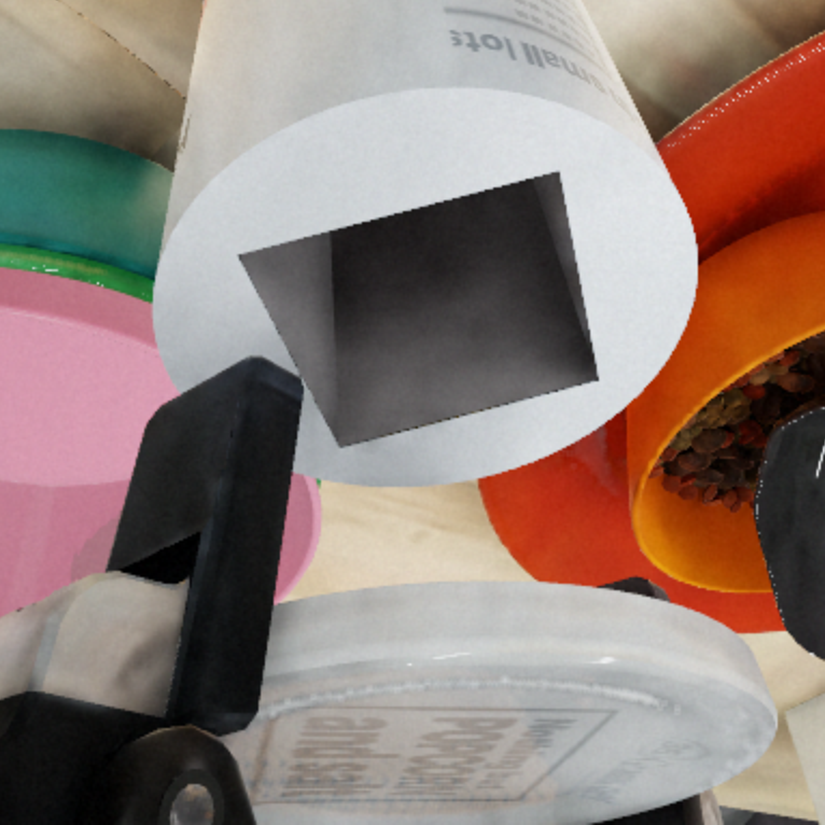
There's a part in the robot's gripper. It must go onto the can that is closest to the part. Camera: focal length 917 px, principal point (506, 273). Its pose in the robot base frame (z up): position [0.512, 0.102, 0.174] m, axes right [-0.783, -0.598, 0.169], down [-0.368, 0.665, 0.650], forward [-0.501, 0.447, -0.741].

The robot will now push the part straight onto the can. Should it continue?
Not yet. Swing the part's rear end 6.2 degrees to the right and 6.8 degrees toward the viewer, pivoting on its leading end. Shift the part 6 mm to the right and 27 mm toward the viewer. Then slide it straight on.

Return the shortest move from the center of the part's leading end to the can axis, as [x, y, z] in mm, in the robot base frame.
[12.5, -24.6, 0.0]

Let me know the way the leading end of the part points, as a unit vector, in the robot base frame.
[-0.01, -0.16, -0.99]

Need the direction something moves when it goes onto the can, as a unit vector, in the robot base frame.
[0.00, 0.00, -1.00]

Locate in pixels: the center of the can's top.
(438, 324)

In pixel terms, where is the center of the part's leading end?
(445, 709)

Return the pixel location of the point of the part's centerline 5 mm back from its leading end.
(446, 752)

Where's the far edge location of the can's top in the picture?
(457, 485)

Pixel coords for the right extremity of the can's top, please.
(698, 286)

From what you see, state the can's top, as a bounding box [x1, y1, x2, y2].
[153, 88, 698, 488]

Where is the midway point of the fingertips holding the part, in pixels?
(455, 449)

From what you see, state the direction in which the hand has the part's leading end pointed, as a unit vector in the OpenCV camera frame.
[-0.06, -0.74, 0.66]

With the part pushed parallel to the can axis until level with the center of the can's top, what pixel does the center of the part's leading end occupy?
(414, 451)

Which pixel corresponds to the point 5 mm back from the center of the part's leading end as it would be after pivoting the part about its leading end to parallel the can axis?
(450, 750)
